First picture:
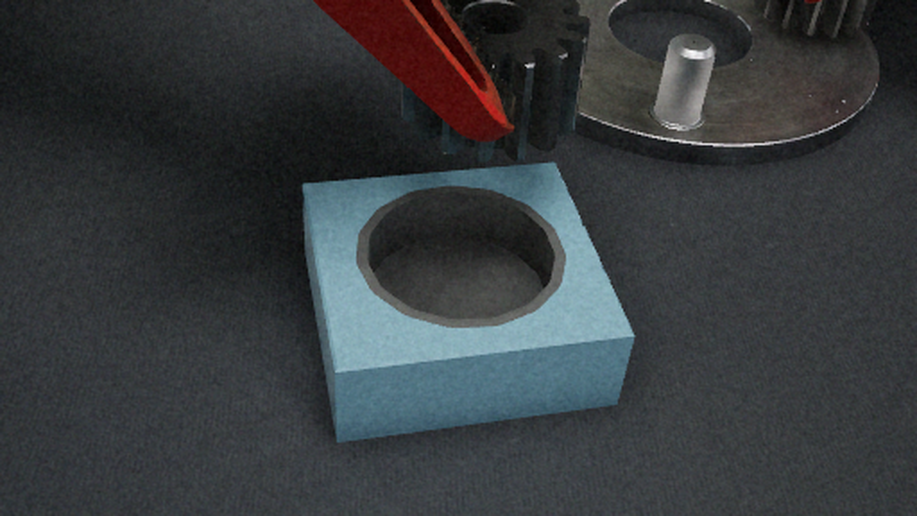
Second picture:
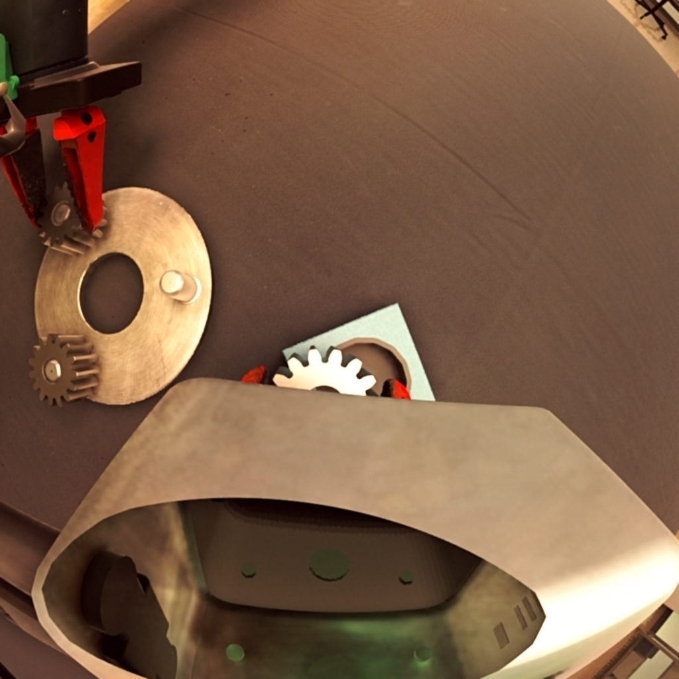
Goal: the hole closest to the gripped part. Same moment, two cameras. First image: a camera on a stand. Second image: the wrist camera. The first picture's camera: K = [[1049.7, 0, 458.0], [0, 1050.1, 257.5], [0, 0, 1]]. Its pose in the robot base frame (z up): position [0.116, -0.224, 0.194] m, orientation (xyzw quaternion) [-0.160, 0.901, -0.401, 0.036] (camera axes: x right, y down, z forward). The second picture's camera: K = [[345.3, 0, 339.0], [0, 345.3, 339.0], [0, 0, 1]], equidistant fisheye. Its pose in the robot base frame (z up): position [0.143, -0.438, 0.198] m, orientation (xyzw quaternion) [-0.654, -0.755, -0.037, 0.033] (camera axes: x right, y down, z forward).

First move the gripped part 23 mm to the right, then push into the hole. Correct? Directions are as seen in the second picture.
Yes. It's already straight, so go ahead.
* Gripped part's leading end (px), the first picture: (488, 110)
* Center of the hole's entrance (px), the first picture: (461, 251)
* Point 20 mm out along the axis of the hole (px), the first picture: (467, 186)
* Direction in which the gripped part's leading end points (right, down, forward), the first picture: [-0.05, 0.74, 0.67]
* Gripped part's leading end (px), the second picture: (321, 393)
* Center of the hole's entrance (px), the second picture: (364, 386)
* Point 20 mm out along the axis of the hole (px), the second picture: (372, 392)
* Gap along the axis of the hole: 25 mm
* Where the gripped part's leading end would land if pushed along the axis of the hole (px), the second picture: (319, 385)
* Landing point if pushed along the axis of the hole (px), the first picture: (480, 193)
